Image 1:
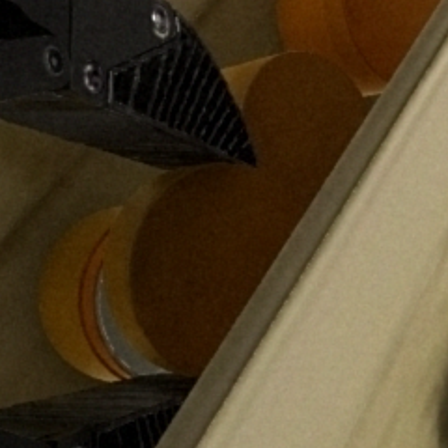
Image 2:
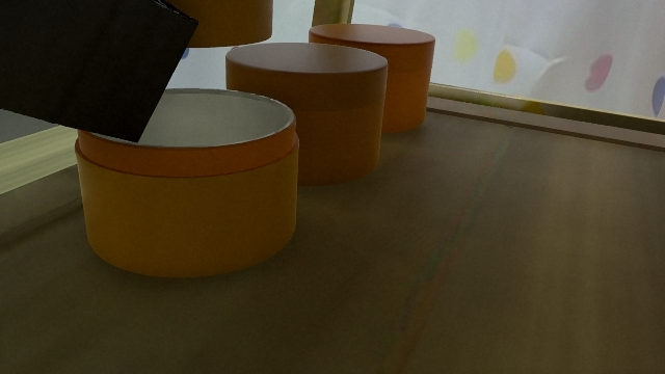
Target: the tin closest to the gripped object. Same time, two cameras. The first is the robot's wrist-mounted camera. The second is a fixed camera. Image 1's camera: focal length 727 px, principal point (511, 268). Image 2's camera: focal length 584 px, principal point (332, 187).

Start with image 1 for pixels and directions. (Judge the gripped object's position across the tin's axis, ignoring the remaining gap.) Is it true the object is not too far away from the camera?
Yes
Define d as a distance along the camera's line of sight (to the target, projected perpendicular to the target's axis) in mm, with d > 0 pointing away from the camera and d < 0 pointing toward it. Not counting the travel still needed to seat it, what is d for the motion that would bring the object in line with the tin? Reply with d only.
6.7
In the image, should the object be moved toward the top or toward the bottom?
Bottom
